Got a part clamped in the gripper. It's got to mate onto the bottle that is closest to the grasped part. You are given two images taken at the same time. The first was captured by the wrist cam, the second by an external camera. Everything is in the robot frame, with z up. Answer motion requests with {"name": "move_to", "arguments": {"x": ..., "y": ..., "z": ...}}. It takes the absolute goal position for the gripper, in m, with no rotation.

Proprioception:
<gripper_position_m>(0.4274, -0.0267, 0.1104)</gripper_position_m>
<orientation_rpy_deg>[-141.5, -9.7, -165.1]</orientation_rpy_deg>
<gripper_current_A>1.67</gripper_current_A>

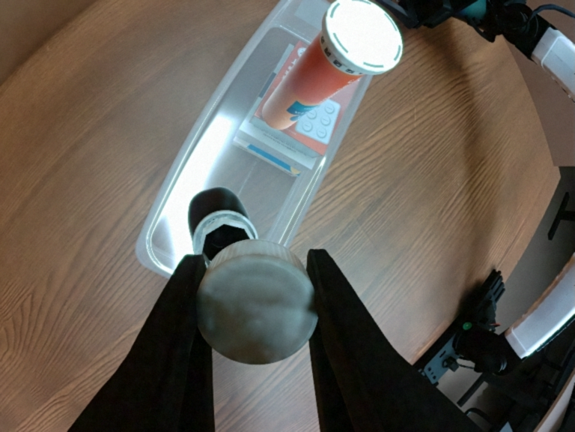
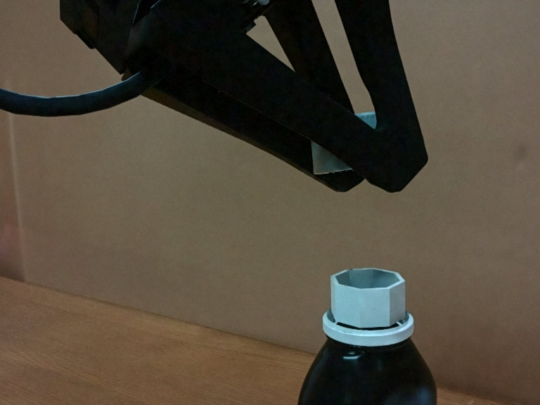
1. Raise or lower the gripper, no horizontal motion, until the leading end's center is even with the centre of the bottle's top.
{"name": "move_to", "arguments": {"x": 0.4274, "y": -0.0267, "z": 0.0733}}

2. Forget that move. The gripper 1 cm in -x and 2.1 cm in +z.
{"name": "move_to", "arguments": {"x": 0.4174, "y": -0.0267, "z": 0.1314}}
